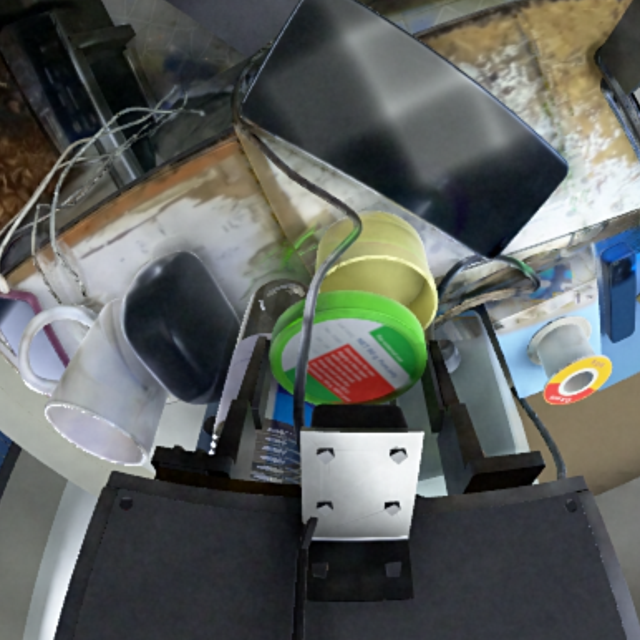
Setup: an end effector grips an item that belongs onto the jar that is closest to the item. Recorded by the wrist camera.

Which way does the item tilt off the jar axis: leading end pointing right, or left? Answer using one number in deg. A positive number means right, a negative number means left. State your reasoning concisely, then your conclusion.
Leading end at (347, 347)
10 mm back along its center line: (347, 364)
If it were straight, that would be at (347, 364)
The difference has a component of 0.3 px right
At about 2.23 px/mm, that's 0.3 / 2.23 = 0.1 mm
Its rear end leans asin(0.1 / 10) = 1° that way, so its leading end points left
=> -1
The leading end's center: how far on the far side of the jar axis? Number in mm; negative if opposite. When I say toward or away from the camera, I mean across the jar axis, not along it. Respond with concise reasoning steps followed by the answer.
Leading end at (347, 347), jar at (374, 308)
Gap along the axis ≈ 22.9 mm
Pushed straight on, it lands at (348, 313)
Its miss has a component of 4.6 px away from the camera
Scale that way ≈ 1.44 px/mm
Offset = 4.6 / 1.44 = 3.2 mm
=> 3.2
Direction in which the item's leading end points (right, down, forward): [-0.01, -0.60, 0.80]
